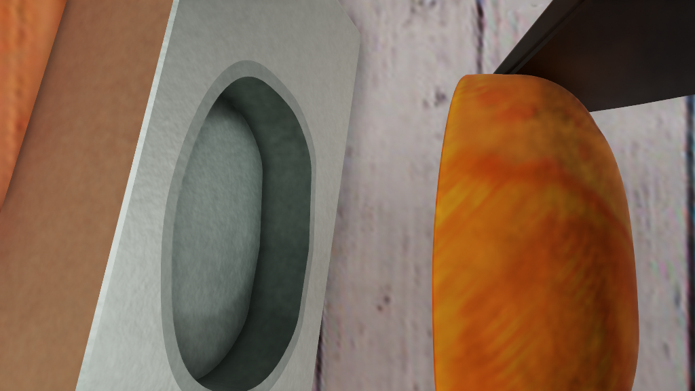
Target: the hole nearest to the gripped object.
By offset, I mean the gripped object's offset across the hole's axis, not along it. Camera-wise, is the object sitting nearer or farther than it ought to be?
nearer
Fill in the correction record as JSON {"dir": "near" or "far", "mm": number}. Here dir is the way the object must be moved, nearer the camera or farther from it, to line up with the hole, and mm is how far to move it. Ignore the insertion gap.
{"dir": "far", "mm": 8}
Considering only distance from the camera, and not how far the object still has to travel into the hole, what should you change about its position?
Move it farther from the camera
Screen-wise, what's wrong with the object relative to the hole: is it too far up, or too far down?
It's too far down on the screen.
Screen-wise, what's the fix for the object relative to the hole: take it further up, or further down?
Take it further up on the screen.
